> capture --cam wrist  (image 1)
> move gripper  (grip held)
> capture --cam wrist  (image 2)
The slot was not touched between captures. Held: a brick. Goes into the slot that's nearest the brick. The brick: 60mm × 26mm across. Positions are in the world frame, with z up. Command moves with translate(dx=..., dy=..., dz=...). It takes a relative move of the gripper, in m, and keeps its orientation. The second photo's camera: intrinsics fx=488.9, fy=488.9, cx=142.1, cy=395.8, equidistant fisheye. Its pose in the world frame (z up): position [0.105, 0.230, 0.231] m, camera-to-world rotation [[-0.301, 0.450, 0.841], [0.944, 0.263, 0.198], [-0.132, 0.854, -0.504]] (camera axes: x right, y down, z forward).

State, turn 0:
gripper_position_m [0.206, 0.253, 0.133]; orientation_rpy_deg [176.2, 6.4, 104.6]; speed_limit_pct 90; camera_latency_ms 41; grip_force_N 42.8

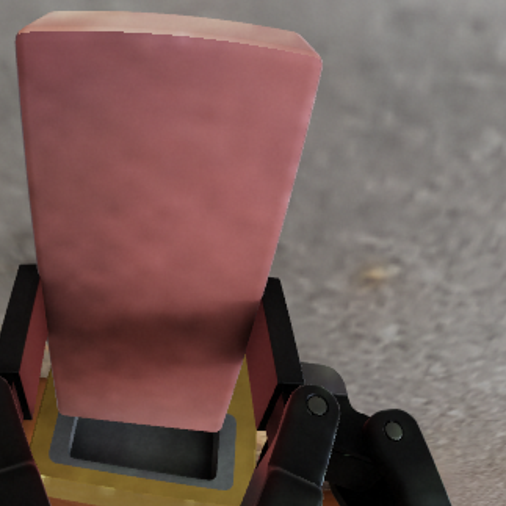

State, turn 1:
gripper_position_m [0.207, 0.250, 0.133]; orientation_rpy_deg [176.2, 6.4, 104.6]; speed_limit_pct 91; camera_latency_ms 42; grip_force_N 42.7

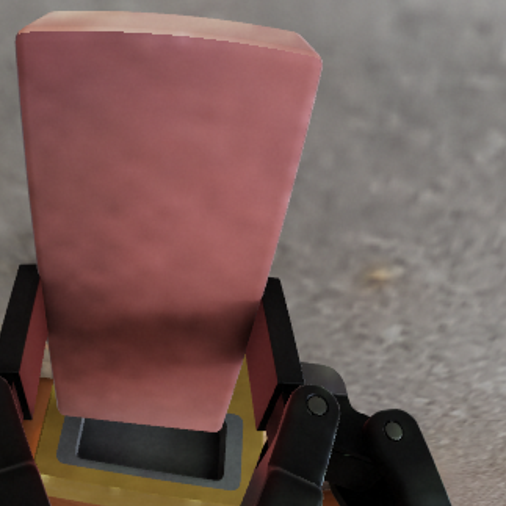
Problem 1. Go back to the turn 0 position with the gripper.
translate(dx=-0.001, dy=0.003, dz=0.000)
